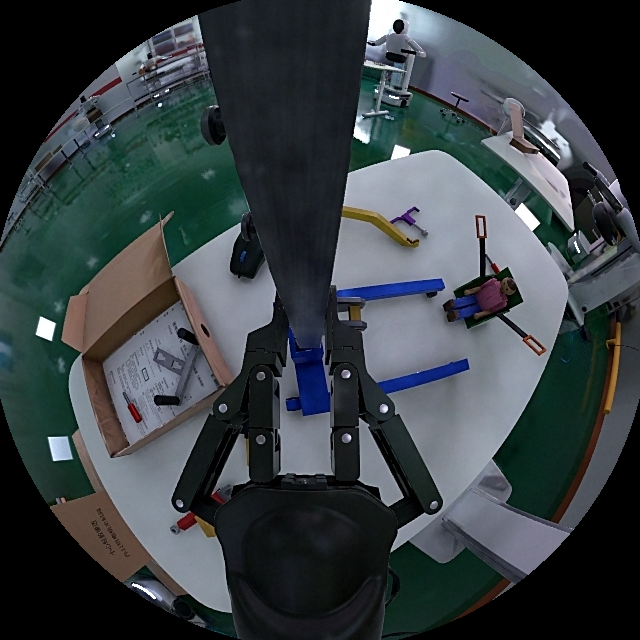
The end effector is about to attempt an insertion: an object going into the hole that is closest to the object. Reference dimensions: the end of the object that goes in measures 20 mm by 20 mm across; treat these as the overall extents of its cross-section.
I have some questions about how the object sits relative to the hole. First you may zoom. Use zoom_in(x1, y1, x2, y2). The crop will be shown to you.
zoom_in(250, 280, 350, 380)
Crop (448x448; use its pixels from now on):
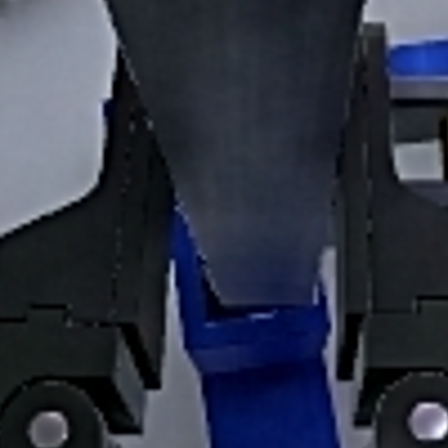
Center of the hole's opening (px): (246, 268)
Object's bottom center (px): (267, 259)
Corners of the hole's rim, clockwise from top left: (192, 229), (287, 215), (303, 308), (205, 323)
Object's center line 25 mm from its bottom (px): (264, 229)
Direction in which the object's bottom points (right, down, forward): [-0.02, 0.29, 0.96]
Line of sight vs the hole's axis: 14 degrees
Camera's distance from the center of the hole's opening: 22.2 cm
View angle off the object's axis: 13 degrees
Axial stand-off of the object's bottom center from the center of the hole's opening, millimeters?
Hard to tell from nearly end-on: about 4 to 27 mm. A look from the side would help.
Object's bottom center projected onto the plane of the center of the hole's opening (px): (268, 274)
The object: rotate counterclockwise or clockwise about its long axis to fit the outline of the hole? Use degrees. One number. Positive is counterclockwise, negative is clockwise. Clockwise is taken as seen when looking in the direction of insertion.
9
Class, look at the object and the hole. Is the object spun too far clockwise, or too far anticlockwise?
clockwise
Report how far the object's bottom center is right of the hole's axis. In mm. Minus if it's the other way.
4.7
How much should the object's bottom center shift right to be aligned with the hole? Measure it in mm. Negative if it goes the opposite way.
-4.7
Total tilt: 1 degree
